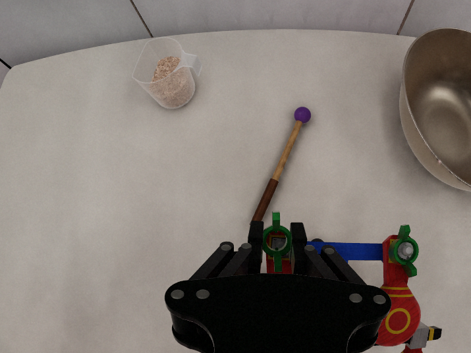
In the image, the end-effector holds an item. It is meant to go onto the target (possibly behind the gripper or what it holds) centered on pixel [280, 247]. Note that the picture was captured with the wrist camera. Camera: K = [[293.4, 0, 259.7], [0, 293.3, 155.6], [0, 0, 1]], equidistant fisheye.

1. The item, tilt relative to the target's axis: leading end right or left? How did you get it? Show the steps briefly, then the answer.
Leading end at (275, 239)
10 mm back along its center line: (276, 241)
If it were straight, that would be at (275, 238)
The difference has a component of 1.0 px right
At about 1.8 px/mm, that's 1.0 / 1.8 = 0.6 mm
Its back end leans asin(0.6 / 10) = 3° that way, so its leading end points left
Final answer: left
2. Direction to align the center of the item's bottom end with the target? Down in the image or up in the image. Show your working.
Leading end at (275, 239), target at (280, 247)
Gap along the axis ≈ 1.4 mm
Pushed straight on, it lands at (276, 239)
Its miss has a component of 7.9 px up in the image
Scale that way ≈ 1.66 px/mm
Offset = 7.9 / 1.66 = 4.8 mm
Final answer: down
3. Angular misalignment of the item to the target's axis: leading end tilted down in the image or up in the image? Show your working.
Leading end at (275, 239)
10 mm back along its center line: (276, 241)
If it were straight, that would be at (275, 238)
The difference has a component of 2.2 px down in the image
At about 1.78 px/mm, that's 2.2 / 1.78 = 1.2 mm
Its back end leans asin(1.2 / 10) = 7° that way, so its leading end points up in the image
Final answer: up
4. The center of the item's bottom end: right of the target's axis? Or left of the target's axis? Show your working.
Leading end at (275, 239), target at (280, 247)
Gap along the axis ≈ 1.4 mm
Pushed straight on, it lands at (276, 239)
Its miss has a component of 4.4 px left
Scale that way ≈ 1.69 px/mm
Offset = 4.4 / 1.69 = 2.6 mm
Final answer: left
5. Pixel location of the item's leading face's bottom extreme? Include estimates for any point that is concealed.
(275, 254)
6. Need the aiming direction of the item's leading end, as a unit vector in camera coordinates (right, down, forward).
[0.01, 0.18, 0.98]
